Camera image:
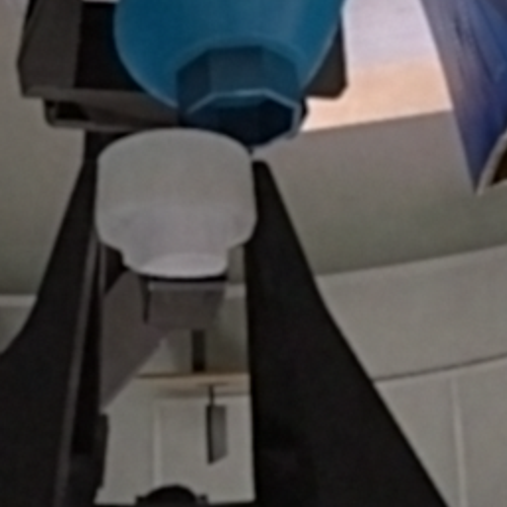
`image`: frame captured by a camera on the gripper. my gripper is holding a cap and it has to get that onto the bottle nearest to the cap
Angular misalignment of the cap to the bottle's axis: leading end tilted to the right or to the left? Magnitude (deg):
0°

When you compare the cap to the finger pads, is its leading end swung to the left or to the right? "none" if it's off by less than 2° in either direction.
none

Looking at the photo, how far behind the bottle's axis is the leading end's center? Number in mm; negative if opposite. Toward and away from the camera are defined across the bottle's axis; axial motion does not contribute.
6.0
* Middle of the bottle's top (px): (240, 123)
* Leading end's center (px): (174, 167)
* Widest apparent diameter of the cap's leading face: 152 px
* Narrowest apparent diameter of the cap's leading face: 67 px
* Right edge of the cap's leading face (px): (251, 164)
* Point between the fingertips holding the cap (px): (174, 171)
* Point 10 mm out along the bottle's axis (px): (243, 168)
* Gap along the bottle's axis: 6.3 mm
